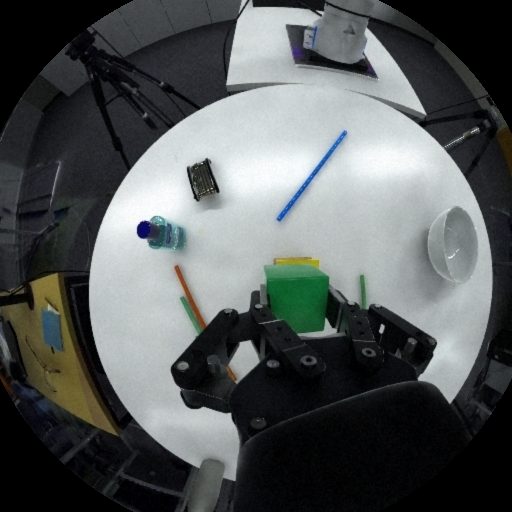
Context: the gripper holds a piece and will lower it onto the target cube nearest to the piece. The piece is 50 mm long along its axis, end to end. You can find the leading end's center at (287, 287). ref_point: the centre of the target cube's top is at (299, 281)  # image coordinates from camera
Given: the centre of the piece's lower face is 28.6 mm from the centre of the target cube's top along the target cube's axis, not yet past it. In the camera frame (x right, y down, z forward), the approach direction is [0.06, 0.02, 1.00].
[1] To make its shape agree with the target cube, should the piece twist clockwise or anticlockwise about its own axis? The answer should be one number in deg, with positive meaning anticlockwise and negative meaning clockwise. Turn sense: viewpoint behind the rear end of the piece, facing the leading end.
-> 0.7
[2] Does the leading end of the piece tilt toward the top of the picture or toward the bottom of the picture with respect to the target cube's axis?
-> up
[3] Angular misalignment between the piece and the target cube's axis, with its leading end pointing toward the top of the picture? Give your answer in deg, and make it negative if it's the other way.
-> 10.5
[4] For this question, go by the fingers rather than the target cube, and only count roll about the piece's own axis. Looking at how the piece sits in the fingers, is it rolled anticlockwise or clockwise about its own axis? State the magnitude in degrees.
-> anticlockwise, 1.2°
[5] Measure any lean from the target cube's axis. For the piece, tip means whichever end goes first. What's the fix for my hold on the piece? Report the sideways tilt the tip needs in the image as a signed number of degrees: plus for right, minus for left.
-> 4.6°
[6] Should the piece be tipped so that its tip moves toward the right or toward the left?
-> Its tip should move toward the right.
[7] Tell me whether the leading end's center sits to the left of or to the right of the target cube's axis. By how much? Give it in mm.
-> left, 16.7 mm
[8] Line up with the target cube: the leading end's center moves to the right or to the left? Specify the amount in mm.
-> right, 16.7 mm
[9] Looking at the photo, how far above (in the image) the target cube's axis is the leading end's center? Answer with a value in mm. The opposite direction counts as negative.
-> -2.9
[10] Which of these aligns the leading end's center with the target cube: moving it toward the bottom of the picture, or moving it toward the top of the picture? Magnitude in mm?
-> up, 2.9 mm
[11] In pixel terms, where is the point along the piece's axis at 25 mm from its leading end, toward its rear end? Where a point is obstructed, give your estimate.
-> (292, 296)
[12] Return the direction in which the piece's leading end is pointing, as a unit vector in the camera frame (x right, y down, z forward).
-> [-0.02, -0.16, 0.99]
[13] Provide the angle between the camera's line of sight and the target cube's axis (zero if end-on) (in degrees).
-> 11.4°
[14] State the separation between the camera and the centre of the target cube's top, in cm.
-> 23.0 cm
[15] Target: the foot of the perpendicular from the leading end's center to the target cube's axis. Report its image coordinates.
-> (303, 284)
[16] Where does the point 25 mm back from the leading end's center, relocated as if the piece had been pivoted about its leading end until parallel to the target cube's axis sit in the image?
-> (290, 291)
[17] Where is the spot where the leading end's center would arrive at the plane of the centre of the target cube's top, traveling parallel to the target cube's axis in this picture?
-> (284, 283)
